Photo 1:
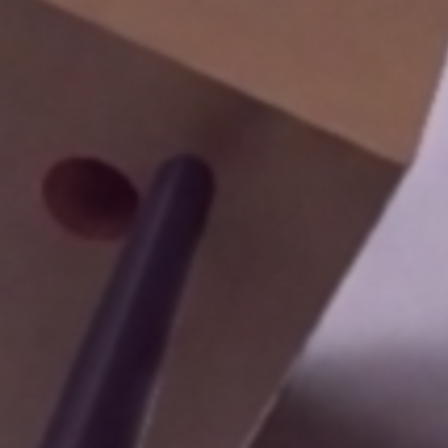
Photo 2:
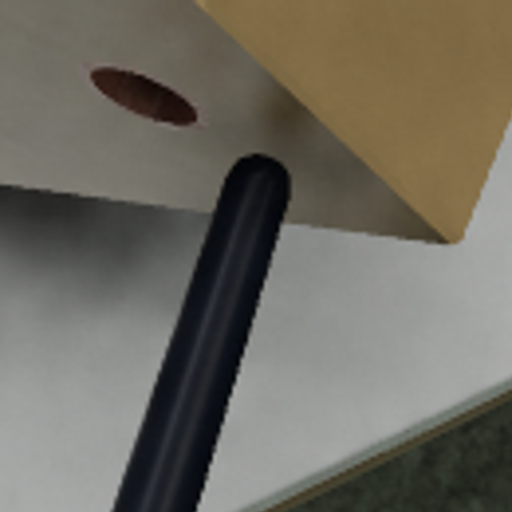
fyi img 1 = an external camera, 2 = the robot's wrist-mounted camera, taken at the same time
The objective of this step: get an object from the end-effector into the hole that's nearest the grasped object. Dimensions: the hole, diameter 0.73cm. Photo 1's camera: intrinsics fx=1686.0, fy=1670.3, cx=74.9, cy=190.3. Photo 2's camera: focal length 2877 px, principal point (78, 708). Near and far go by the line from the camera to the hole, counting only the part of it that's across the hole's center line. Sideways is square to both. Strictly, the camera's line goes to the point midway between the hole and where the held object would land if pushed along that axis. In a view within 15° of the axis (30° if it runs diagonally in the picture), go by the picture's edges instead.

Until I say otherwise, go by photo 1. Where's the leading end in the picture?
(189, 167)
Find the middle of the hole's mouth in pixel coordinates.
(91, 199)
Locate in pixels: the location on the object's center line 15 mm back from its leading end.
(139, 308)
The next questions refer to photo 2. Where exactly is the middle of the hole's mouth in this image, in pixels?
(144, 96)
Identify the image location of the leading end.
(267, 157)
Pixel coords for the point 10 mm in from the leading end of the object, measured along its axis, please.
(220, 305)
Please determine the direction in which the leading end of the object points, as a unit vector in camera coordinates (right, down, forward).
[0.30, -0.95, 0.09]
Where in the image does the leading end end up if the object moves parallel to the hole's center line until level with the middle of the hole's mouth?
(271, 146)
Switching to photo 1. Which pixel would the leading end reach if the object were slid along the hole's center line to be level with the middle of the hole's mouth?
(193, 161)
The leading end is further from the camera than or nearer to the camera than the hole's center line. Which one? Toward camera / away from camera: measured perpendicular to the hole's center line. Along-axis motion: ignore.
Nearer
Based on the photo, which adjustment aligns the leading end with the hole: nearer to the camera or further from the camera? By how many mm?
7 mm further
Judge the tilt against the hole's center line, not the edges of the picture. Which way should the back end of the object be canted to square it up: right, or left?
It should be canted left.
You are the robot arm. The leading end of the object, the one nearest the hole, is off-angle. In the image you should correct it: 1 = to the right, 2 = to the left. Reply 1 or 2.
1
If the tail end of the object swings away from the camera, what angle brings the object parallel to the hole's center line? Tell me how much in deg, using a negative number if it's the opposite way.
3
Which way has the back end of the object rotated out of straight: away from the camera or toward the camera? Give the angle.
Toward the camera, 3°
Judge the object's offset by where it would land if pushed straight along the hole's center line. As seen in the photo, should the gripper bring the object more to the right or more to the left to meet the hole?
It should bring it more to the left.
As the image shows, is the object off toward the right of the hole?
Yes
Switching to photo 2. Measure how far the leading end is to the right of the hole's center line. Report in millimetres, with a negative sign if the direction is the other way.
9
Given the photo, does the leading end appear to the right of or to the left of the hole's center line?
Right
